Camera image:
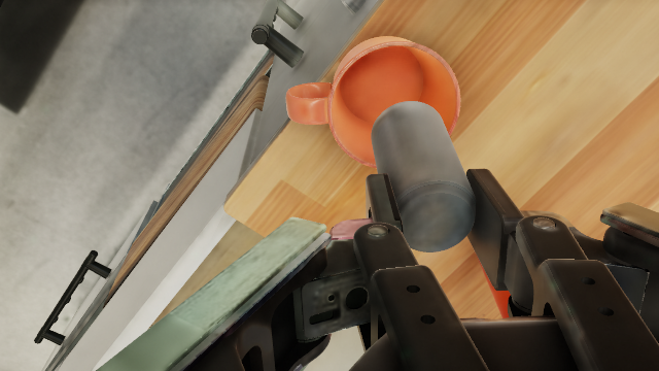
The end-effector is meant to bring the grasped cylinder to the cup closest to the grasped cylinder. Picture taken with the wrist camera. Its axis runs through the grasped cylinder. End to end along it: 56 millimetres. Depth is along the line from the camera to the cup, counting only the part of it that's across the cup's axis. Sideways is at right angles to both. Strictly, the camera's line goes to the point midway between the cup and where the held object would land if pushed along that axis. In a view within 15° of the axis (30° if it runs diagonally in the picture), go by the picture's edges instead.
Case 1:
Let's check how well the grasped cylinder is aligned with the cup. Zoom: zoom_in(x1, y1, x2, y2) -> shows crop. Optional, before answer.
zoom_in(240, 0, 560, 320)
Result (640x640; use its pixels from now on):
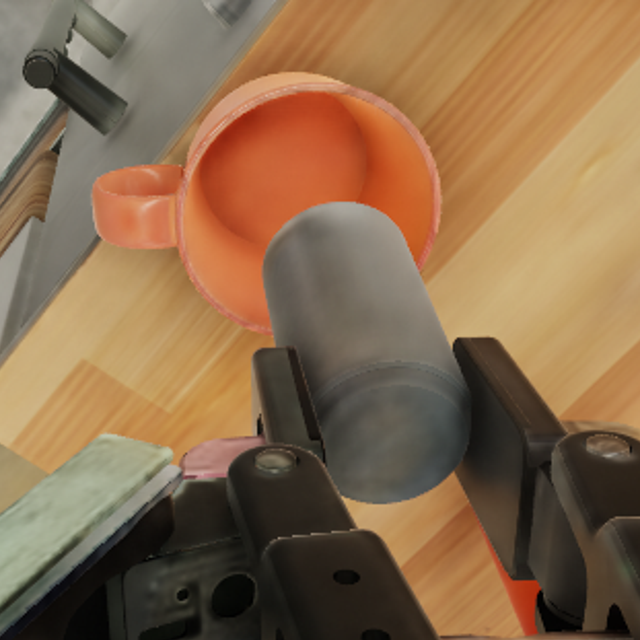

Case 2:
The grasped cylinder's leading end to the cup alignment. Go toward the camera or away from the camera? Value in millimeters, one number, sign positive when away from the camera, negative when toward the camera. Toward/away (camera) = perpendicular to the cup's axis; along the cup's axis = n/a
0

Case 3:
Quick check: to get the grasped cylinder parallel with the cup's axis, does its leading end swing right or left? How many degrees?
5° left

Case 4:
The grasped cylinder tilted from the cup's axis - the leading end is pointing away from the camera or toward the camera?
Toward
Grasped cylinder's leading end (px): (334, 266)
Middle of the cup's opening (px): (308, 218)
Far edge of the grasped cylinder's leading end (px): (362, 320)
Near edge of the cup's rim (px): (253, 107)
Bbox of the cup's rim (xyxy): [184, 93, 432, 332]
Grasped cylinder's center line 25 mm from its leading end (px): (356, 337)
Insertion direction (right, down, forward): [-0.05, -0.45, 0.89]
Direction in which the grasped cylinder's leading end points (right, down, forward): [-0.03, -0.57, 0.82]
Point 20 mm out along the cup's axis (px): (324, 250)
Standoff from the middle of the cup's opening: 29 mm
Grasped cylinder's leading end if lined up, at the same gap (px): (333, 268)
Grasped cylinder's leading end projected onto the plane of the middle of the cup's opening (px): (309, 217)
